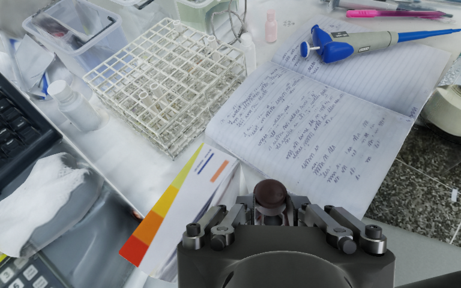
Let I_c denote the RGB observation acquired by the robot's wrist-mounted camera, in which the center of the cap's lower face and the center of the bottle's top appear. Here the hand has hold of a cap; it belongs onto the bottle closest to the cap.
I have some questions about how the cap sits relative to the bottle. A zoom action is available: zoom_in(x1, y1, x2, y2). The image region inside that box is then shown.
zoom_in(210, 170, 310, 270)
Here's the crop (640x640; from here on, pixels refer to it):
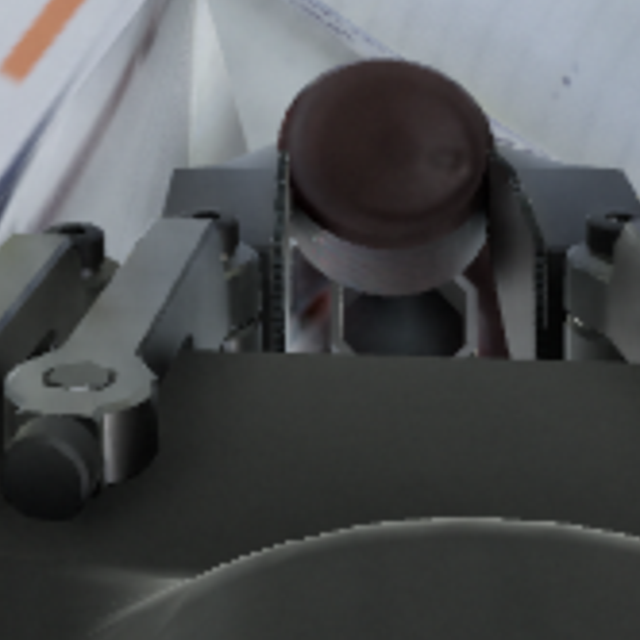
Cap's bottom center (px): (386, 201)
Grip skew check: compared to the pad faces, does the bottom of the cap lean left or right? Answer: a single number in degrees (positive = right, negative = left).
+1
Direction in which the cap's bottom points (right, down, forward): [0.10, 0.63, 0.77]
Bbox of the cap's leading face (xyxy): [283, 110, 492, 298]
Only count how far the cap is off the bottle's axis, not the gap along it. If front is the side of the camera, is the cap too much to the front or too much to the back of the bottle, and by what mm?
Too much to the back, 5.0 mm.
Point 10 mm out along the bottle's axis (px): (404, 293)
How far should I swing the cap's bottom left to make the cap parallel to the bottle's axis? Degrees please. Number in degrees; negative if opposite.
-1
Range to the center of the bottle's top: 26.8 cm
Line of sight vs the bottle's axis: 17 degrees
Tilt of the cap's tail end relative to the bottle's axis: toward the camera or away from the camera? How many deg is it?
7 degrees away
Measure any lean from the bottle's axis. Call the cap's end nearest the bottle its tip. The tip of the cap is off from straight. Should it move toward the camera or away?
away
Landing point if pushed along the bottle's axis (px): (387, 280)
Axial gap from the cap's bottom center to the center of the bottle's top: 32.9 mm
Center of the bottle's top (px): (404, 314)
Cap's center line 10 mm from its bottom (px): (387, 164)
